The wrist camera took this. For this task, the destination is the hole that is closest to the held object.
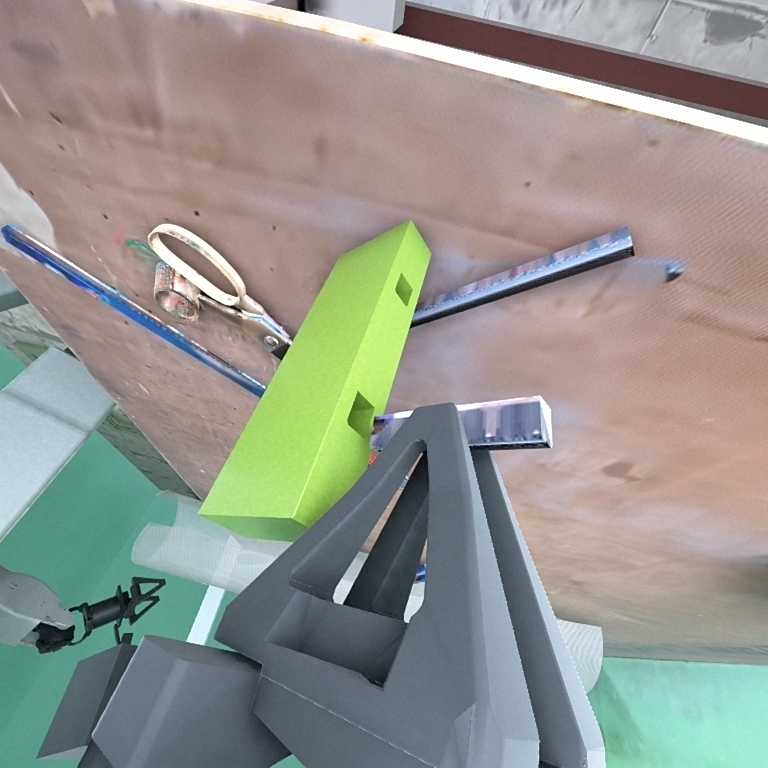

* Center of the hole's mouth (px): (361,414)
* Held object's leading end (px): (379,435)
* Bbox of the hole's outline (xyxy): [345, 390, 374, 439]
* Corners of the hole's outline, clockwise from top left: (357,390), (374,407), (364,439), (345,422)
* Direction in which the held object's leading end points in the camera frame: [-0.78, 0.17, 0.60]

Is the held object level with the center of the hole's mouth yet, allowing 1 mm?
No
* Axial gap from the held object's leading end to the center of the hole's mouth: 7.6 mm
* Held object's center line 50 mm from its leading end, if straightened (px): (520,417)
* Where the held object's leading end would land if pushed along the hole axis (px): (363,438)

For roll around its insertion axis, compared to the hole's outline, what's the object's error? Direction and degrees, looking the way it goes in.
Counterclockwise 12°

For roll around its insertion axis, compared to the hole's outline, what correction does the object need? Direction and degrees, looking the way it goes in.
Clockwise 12°

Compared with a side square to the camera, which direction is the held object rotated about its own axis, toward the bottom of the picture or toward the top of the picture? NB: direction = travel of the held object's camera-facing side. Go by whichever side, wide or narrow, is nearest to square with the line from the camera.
Up

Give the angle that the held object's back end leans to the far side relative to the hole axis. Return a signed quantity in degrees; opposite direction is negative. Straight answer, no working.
-1

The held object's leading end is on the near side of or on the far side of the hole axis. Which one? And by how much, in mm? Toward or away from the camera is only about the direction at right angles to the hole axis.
Near side, 0.7 mm

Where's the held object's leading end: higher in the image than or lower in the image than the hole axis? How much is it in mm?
Lower, 8.6 mm

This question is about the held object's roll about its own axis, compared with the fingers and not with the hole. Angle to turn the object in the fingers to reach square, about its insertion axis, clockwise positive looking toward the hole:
+10°

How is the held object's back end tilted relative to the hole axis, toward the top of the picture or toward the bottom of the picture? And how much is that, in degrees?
Down, 1°

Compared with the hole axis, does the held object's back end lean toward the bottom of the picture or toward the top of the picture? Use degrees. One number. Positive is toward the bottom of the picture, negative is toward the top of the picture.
+1
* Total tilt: 2°
